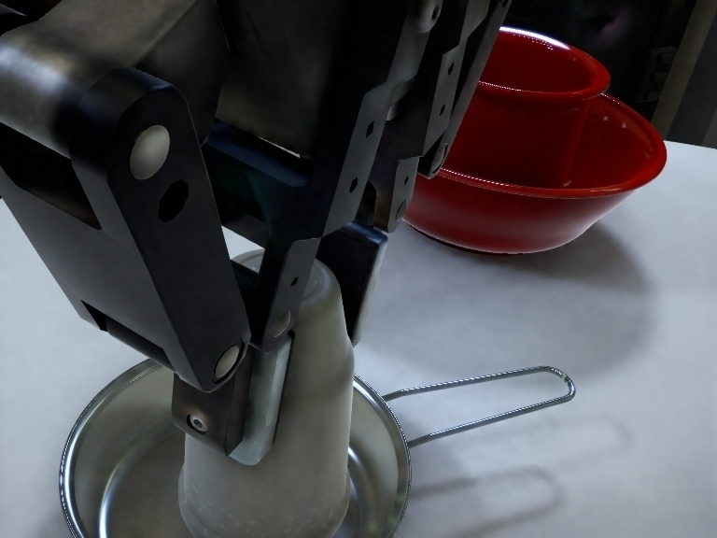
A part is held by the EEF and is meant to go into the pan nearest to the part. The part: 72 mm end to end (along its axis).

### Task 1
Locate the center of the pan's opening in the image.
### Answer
(242, 451)
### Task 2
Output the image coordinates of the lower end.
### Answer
(265, 491)
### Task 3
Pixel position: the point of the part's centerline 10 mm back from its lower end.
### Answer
(266, 467)
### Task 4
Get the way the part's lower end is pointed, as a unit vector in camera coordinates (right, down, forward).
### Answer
[-0.11, 0.81, 0.57]
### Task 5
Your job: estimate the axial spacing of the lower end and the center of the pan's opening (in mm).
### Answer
2 mm
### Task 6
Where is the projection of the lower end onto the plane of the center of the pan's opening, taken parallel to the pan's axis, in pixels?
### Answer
(264, 496)
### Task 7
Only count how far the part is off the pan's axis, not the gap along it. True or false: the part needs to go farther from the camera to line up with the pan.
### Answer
True
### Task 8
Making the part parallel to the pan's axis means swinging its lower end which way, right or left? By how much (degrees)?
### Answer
left, 1 deg
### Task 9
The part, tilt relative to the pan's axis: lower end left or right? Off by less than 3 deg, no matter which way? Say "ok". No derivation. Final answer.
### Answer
ok
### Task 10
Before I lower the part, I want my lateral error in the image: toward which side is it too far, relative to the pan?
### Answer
The right.
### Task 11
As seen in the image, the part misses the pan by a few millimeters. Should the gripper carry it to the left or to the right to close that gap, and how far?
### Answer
To the left, 7 mm
